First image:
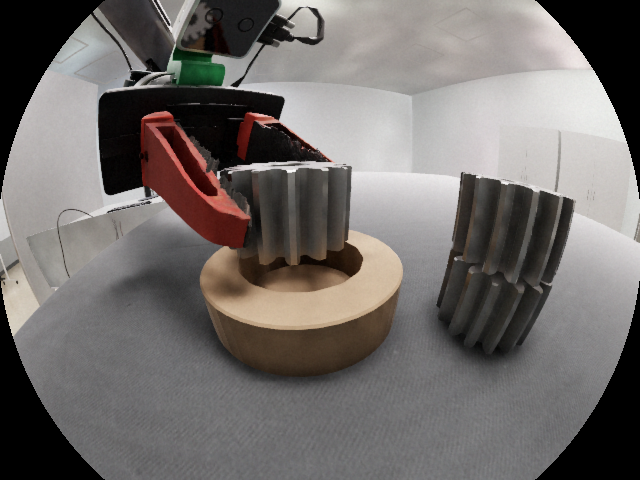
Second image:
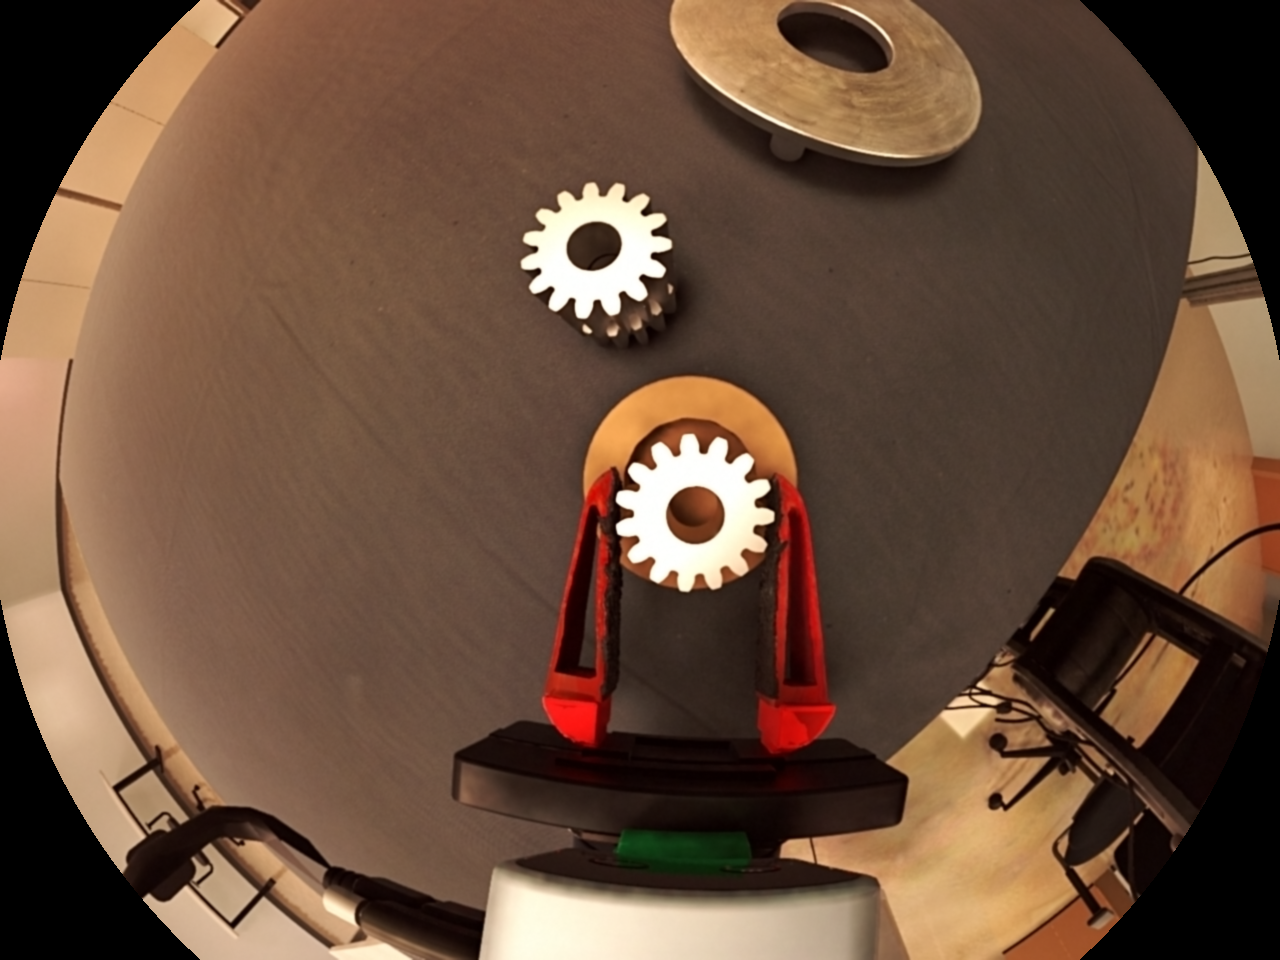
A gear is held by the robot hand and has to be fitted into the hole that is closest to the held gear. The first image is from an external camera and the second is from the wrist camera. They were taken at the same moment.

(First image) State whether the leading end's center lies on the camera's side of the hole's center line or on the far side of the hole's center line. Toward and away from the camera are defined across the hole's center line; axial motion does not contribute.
Far side
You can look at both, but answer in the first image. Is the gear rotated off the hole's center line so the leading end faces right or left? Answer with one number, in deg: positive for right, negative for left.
-1
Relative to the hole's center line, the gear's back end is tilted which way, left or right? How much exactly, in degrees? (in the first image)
Right, 1°
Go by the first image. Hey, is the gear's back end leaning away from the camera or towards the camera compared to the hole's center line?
Towards
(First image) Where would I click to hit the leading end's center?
(288, 236)
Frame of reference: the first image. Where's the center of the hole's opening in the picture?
(300, 256)
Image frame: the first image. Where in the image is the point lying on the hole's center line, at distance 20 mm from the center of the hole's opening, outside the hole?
(297, 201)
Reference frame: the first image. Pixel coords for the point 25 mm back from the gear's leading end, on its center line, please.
(285, 165)
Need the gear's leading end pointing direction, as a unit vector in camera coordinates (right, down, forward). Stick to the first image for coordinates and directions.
[-0.01, 0.92, 0.39]
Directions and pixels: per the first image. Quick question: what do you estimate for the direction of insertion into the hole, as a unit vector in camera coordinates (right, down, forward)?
[0.02, 0.93, 0.37]
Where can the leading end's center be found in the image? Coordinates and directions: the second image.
(693, 503)
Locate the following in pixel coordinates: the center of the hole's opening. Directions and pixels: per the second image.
(690, 485)
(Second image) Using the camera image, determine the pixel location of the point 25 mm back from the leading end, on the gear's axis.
(695, 515)
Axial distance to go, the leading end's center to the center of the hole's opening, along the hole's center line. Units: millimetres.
6.9 mm
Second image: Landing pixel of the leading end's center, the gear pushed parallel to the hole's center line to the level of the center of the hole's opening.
(692, 499)
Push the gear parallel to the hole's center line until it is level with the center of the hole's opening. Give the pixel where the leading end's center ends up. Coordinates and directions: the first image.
(289, 254)
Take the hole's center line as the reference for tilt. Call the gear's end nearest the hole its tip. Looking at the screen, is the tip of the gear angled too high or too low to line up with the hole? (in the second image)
Too low
